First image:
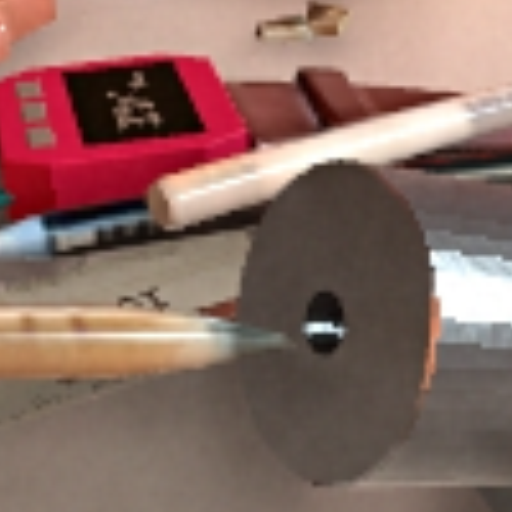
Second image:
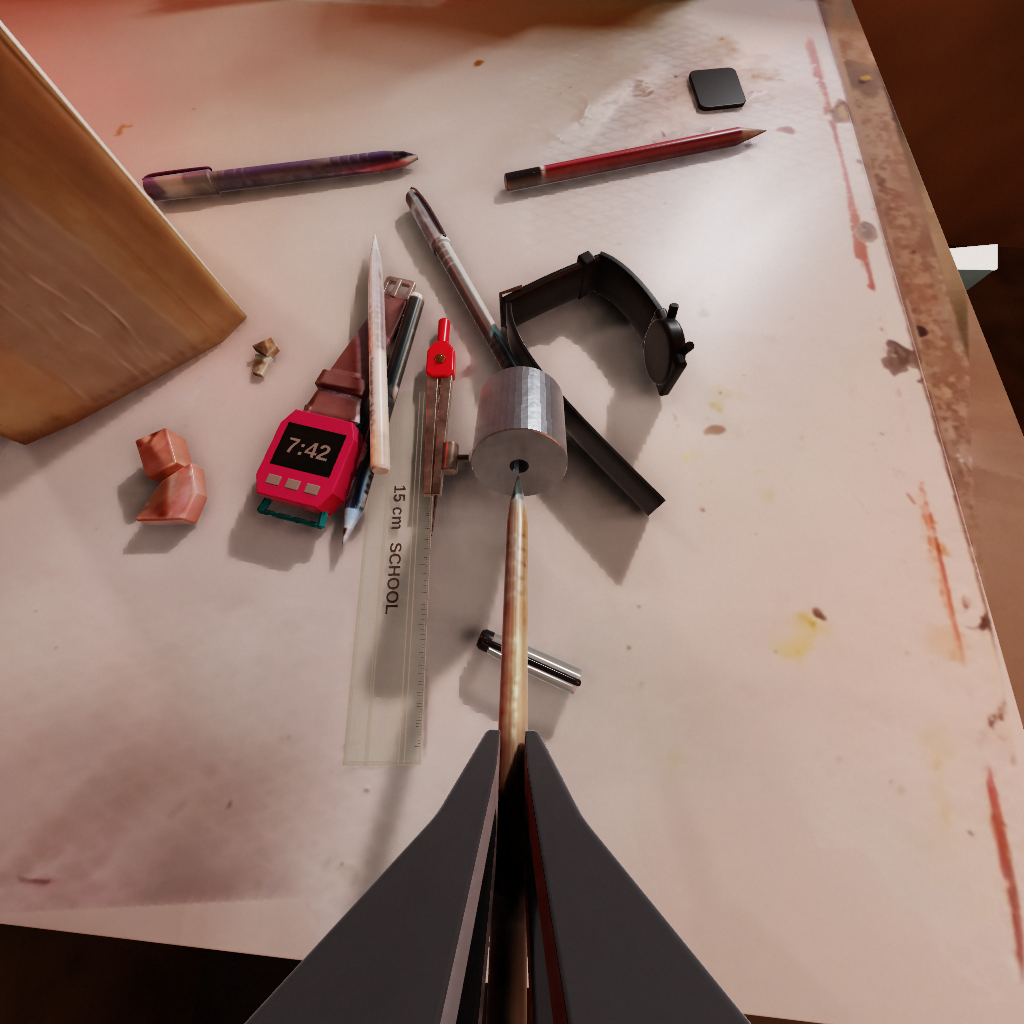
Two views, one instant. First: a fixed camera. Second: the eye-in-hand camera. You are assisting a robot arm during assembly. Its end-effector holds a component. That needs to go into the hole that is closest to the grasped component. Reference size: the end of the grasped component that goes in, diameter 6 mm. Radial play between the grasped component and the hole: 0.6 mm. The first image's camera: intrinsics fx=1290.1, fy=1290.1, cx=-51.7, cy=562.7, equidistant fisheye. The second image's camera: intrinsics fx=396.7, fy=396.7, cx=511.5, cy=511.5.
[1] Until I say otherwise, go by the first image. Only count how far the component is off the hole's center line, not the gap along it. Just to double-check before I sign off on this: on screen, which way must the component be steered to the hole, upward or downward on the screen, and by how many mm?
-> Upward, 2 mm

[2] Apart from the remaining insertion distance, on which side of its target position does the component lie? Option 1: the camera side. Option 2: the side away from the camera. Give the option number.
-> 2
